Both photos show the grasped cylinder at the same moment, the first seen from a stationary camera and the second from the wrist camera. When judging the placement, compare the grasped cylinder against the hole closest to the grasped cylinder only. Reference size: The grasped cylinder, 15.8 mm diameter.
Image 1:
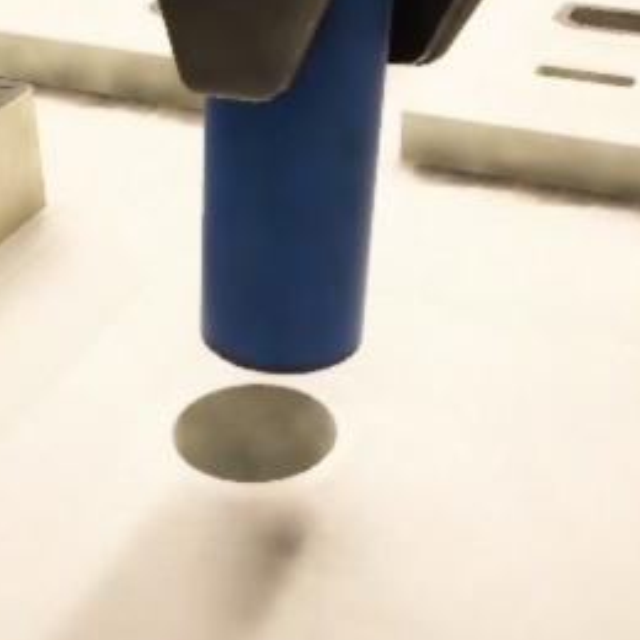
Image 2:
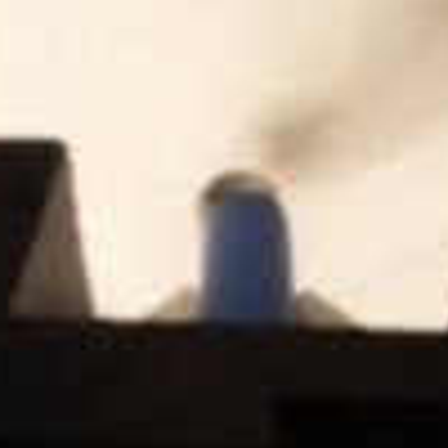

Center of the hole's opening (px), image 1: (254, 430)
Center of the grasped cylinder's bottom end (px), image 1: (281, 335)
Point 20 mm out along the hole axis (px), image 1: (249, 264)
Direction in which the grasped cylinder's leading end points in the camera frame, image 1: [-0.05, 0.86, 0.50]
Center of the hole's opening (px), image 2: (240, 211)
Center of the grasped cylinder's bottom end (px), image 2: (246, 230)
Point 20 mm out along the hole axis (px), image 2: (248, 275)
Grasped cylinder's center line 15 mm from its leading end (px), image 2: (246, 282)
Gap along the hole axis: 1.43 cm
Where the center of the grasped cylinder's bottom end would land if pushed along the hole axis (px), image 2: (240, 188)
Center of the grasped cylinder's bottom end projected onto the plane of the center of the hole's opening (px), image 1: (283, 452)
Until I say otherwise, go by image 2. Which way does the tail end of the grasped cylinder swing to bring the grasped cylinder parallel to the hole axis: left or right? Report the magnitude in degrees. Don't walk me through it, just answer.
4° right
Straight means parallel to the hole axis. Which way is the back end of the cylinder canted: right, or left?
It's canted left.
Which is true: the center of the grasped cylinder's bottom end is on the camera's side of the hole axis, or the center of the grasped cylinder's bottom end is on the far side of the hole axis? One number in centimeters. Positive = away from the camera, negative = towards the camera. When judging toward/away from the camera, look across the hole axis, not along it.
-0.49
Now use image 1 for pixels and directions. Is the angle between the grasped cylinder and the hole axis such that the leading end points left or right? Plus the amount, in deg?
4° left
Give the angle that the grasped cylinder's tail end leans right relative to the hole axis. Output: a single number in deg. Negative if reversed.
4
